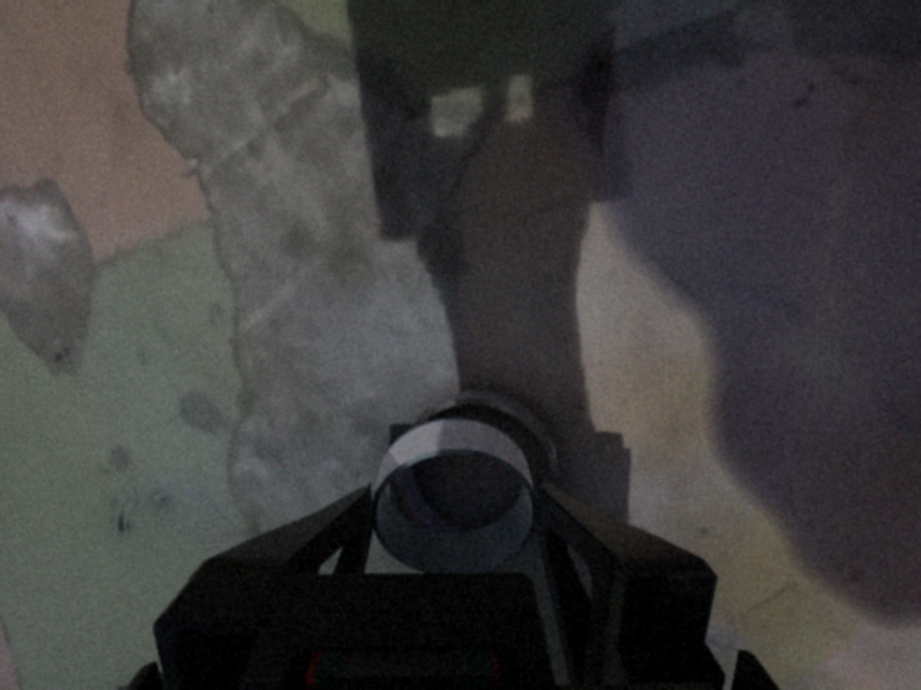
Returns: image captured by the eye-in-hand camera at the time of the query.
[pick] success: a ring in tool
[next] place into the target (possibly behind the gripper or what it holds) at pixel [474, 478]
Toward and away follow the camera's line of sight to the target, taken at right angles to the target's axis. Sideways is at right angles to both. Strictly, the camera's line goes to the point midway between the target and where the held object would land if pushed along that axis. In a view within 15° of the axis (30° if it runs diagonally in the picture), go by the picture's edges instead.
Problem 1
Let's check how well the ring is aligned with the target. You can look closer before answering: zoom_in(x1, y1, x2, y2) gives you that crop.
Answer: zoom_in(320, 270, 680, 630)
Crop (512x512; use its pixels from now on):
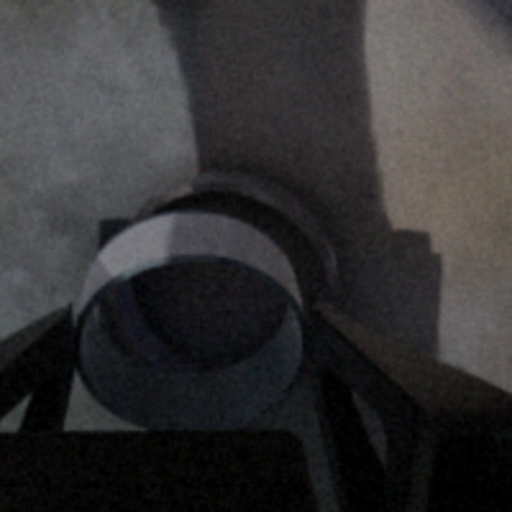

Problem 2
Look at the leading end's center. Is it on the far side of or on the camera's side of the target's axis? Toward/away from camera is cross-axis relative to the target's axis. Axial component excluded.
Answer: camera's side

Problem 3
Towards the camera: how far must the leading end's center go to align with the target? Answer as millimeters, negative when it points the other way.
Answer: -3.7

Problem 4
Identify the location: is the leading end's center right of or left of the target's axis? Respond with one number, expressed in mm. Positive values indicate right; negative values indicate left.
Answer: -7.7

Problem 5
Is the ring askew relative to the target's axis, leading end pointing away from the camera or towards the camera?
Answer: towards

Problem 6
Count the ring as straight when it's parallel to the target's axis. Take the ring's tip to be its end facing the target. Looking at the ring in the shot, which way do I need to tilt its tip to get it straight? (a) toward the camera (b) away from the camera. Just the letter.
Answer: b

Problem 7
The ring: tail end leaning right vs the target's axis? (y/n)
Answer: yes

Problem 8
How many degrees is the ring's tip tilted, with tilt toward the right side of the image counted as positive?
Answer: -16°
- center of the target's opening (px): [219, 296]
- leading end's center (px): [190, 299]
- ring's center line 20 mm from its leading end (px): [191, 352]
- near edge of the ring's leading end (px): [229, 214]
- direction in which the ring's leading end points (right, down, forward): [-0.03, -0.39, 0.92]
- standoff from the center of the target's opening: 16.6 mm
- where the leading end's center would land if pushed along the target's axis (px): [201, 276]
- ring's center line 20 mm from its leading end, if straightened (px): [175, 333]
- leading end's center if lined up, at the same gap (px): [211, 321]
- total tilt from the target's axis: 20°
